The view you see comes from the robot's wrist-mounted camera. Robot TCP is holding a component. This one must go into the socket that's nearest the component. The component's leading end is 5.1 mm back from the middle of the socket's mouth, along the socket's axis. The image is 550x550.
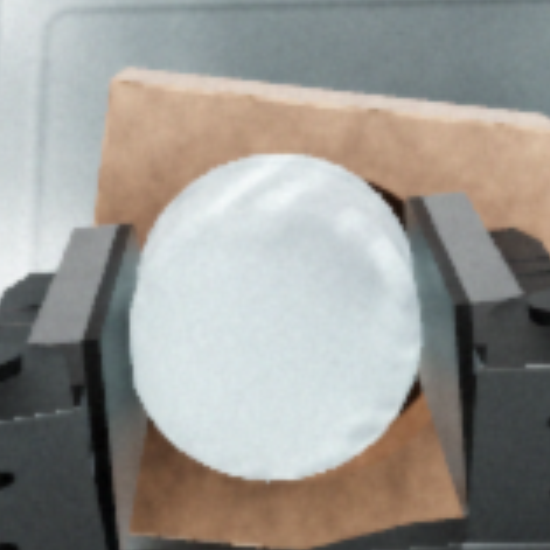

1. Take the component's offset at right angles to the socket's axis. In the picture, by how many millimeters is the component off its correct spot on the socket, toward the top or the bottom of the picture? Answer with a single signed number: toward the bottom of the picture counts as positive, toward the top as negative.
-6 mm
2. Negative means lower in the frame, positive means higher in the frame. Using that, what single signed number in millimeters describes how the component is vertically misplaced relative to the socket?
+6 mm
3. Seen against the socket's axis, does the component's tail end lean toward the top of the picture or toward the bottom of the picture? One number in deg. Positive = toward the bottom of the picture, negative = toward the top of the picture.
8.1
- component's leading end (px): (276, 286)
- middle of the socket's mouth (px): (310, 323)
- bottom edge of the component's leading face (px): (275, 419)
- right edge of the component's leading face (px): (414, 283)
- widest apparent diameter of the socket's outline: 310 px
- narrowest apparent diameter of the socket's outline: 303 px
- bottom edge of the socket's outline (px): (310, 479)
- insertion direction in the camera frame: [-0.04, 0.04, 1.00]
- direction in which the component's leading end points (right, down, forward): [-0.07, -0.10, 0.99]
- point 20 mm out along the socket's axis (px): (315, 371)
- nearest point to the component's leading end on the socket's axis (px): (311, 334)
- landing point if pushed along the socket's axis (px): (276, 276)
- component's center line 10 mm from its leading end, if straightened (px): (276, 306)
